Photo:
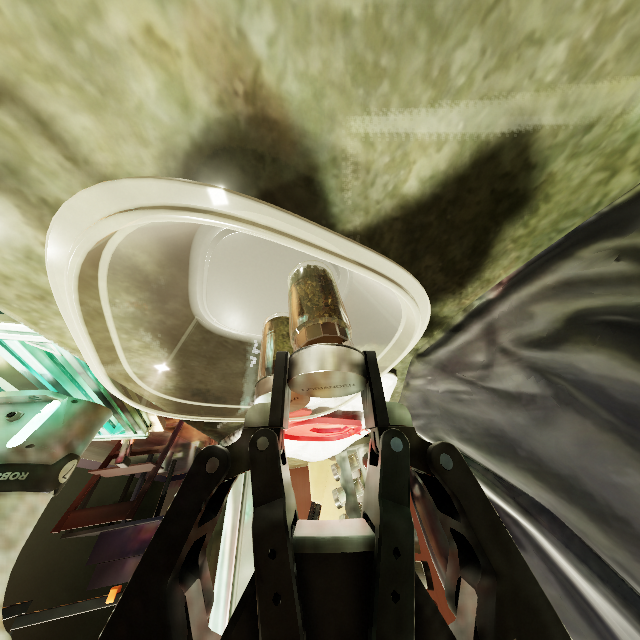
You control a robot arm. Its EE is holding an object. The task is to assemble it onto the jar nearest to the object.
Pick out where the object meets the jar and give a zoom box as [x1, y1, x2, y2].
[270, 270, 410, 410]
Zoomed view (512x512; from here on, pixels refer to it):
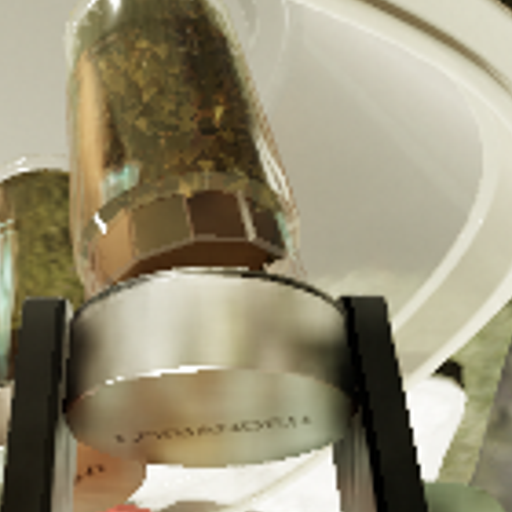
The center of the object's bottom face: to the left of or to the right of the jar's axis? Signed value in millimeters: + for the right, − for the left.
0.4
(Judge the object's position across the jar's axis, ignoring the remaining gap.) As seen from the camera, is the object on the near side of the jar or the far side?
near
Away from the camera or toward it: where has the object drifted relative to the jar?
Toward it
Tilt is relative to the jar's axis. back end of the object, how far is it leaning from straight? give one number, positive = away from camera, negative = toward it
+7°
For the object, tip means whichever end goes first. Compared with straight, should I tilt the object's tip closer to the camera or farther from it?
Farther from the camera.
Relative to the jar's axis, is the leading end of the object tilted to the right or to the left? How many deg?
right, 8°
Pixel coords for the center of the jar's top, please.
(200, 310)
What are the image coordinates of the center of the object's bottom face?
(208, 336)
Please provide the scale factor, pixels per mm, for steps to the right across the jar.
6.0
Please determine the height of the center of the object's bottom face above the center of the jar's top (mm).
6.6 mm
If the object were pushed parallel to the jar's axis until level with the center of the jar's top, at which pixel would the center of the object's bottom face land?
(201, 302)
